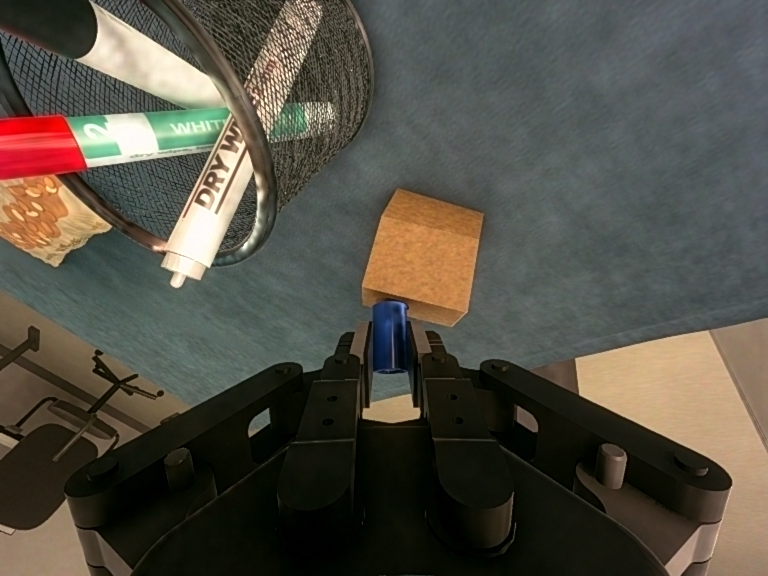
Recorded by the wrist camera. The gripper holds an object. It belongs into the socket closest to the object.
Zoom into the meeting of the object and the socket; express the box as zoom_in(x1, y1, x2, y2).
zoom_in(280, 260, 430, 410)
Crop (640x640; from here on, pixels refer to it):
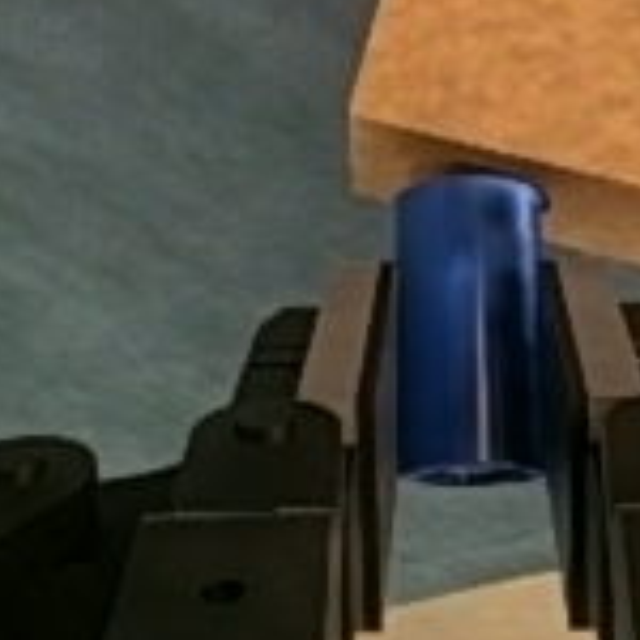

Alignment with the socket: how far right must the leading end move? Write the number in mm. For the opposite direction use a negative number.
1.1

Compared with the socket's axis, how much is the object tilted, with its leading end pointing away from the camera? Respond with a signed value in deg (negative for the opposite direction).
2

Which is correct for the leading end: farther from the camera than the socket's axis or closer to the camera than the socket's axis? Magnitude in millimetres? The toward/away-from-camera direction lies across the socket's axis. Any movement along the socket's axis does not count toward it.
Closer, 9.1 mm

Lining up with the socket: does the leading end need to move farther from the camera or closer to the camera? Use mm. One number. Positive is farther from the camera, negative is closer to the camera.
9.1

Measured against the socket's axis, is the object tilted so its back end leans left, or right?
Right

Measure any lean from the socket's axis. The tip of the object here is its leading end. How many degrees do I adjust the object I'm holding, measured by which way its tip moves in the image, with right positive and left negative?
15°
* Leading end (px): [465, 198]
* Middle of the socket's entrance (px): [477, 189]
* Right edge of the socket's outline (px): [550, 207]
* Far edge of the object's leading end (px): [460, 220]
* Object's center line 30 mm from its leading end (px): [472, 475]
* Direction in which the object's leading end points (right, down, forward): [-0.02, -0.93, 0.36]
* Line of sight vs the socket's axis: 72°
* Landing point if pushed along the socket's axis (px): [474, 162]
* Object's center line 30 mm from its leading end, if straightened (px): [398, 467]
